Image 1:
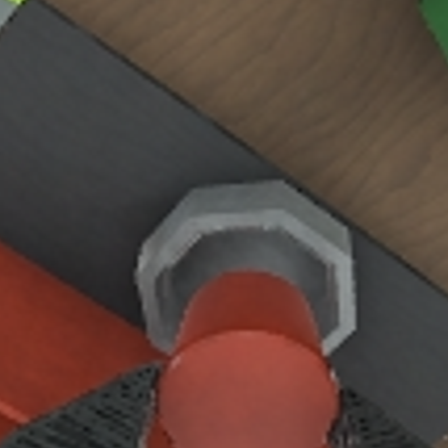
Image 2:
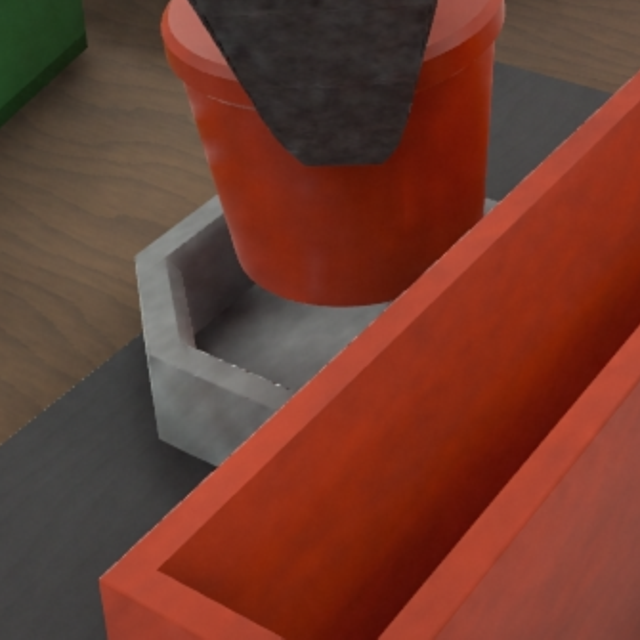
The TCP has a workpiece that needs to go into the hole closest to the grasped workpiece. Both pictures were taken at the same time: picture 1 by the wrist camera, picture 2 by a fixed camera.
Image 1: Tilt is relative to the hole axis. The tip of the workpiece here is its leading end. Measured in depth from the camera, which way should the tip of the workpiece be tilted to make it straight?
Toward the camera

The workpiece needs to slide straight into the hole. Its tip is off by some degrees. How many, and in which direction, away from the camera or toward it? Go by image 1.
5 degrees, away from the camera.

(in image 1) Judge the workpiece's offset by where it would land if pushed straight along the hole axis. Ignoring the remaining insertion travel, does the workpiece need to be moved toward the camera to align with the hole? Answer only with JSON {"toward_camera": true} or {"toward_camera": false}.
{"toward_camera": true}

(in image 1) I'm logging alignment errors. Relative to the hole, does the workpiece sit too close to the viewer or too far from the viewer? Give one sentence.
It sits too far from the viewer.

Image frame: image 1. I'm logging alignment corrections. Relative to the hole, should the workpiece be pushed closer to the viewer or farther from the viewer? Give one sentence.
It should be pushed closer to the viewer.
